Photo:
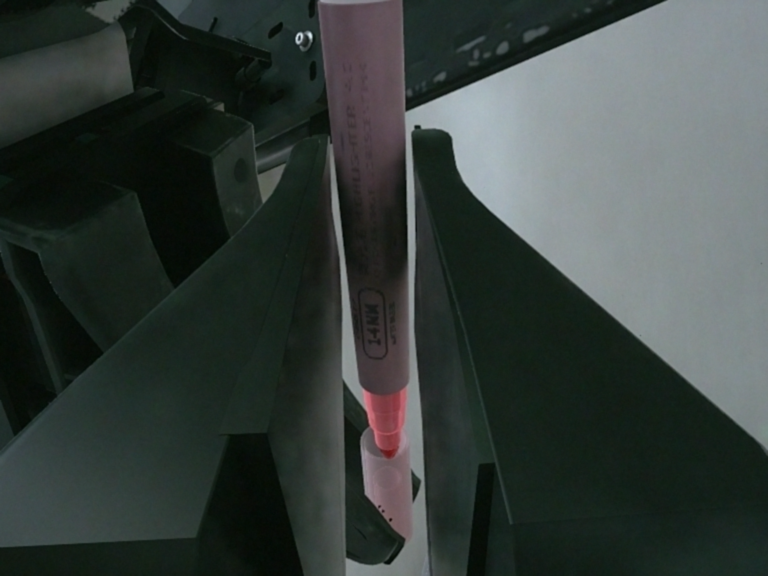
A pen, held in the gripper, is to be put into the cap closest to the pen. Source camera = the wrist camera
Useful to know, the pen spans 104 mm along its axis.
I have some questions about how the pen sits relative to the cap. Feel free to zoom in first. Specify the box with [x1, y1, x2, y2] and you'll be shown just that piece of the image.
[280, 370, 460, 550]
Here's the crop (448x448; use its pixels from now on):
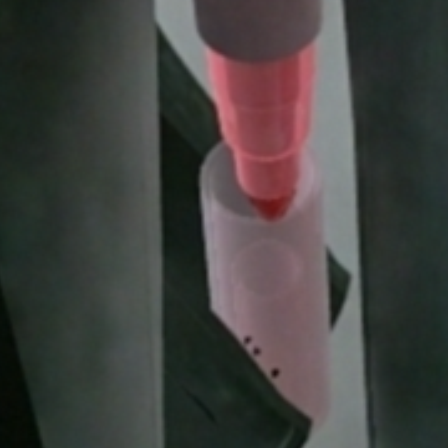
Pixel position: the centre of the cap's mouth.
[261, 175]
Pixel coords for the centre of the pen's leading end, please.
[271, 219]
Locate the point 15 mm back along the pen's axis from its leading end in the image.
[264, 111]
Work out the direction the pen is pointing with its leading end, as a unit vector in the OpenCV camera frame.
[0.05, 0.83, 0.56]
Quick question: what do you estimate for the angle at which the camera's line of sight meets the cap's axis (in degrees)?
39.6
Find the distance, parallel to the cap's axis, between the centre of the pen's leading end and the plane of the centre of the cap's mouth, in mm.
3 mm
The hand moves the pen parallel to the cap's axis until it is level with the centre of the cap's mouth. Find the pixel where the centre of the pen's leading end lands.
[272, 237]
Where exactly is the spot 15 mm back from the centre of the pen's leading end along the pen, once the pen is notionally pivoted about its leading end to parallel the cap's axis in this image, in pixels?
[264, 114]
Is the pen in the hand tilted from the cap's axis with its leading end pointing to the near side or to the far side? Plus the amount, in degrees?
1.0° to the near side
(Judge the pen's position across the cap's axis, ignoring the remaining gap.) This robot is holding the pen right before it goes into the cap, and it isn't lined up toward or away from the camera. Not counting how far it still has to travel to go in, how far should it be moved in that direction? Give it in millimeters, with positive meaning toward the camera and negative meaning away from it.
-8 mm
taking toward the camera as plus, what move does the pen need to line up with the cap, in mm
-8 mm
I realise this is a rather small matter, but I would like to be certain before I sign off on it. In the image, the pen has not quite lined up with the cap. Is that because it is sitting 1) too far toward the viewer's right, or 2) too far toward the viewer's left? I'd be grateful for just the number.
1
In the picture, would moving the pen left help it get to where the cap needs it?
Yes
